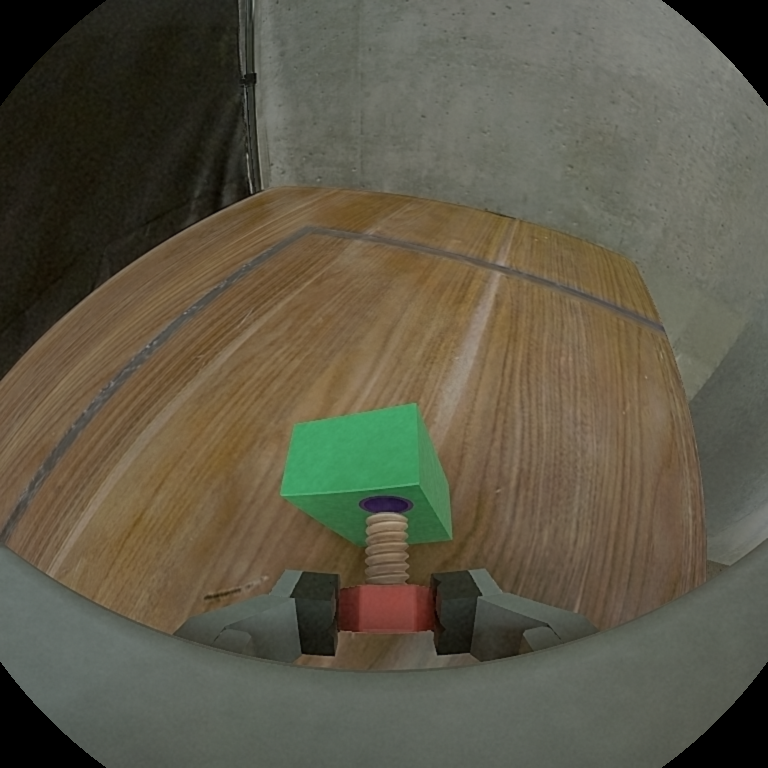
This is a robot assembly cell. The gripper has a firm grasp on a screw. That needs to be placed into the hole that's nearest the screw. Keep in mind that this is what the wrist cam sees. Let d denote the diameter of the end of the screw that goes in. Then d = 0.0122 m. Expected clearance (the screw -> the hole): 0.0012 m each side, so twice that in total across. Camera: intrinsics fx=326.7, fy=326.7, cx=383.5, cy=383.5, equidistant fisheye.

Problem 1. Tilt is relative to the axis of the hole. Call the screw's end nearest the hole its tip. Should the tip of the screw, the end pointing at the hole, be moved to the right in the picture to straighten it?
Yes
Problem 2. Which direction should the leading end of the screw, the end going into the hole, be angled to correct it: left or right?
right
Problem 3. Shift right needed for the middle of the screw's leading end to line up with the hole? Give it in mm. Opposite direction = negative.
-0.3
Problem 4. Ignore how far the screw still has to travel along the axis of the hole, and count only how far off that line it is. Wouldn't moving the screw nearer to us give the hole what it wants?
No
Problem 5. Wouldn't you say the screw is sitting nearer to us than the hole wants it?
Yes
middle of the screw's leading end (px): (386, 517)
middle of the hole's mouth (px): (386, 505)
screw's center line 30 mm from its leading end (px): (387, 619)
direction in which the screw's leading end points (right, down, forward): [0.00, -0.75, 0.67]
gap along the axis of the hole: 7.4 mm
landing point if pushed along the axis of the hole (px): (387, 494)
